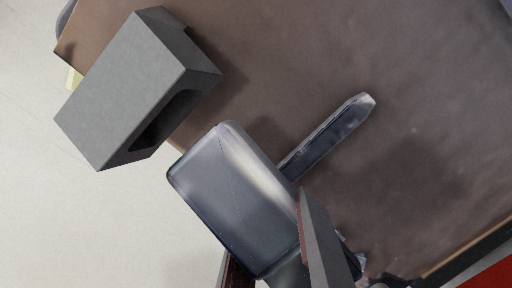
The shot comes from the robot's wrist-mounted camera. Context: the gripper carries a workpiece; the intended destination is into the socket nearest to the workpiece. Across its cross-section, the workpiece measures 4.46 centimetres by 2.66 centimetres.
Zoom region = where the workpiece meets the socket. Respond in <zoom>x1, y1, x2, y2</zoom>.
<zoom>40, 18, 310, 288</zoom>
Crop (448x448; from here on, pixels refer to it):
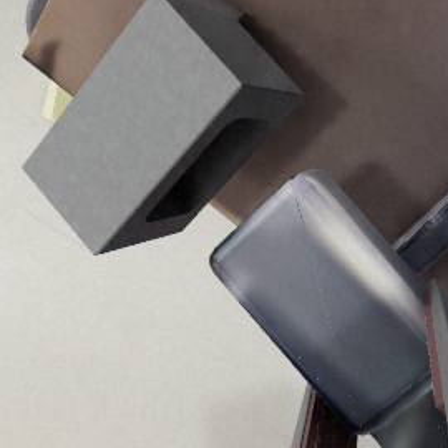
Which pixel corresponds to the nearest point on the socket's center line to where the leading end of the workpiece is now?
(249, 215)
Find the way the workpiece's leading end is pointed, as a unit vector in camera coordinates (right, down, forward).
[-0.65, -0.76, 0.00]
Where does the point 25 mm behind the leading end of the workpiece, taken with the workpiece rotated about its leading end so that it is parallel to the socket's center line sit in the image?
(312, 267)
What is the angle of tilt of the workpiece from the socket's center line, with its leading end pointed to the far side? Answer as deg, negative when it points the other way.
-6.1
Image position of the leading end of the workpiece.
(261, 209)
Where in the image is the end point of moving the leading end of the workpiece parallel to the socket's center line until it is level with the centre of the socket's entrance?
(222, 165)
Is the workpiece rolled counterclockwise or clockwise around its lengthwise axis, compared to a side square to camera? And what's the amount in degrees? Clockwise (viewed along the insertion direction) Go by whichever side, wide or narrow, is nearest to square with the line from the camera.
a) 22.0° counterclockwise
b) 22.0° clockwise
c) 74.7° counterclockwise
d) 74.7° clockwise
a
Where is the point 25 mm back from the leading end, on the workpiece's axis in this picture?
(312, 268)
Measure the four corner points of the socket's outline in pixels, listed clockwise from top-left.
(232, 117), (275, 119), (191, 213), (138, 224)
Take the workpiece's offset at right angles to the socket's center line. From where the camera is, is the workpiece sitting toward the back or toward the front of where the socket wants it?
back
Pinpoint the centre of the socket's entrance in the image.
(209, 170)
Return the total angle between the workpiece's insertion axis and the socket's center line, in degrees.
6.1
